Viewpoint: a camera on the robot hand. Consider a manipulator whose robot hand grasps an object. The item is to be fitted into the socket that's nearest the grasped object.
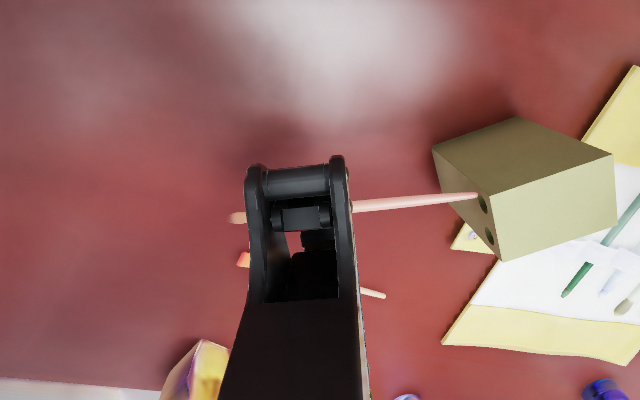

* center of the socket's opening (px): (482,204)
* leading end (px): (477,194)
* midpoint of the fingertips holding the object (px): (323,204)
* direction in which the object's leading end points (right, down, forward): [0.99, -0.10, -0.09]
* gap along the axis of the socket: 1.4 mm
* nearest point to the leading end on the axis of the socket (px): (479,205)
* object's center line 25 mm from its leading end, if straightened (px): (420,214)
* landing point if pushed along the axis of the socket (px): (480,193)
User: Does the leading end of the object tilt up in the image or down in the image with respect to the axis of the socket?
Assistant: down
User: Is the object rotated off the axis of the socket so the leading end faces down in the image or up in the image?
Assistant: down
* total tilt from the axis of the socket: 14 degrees
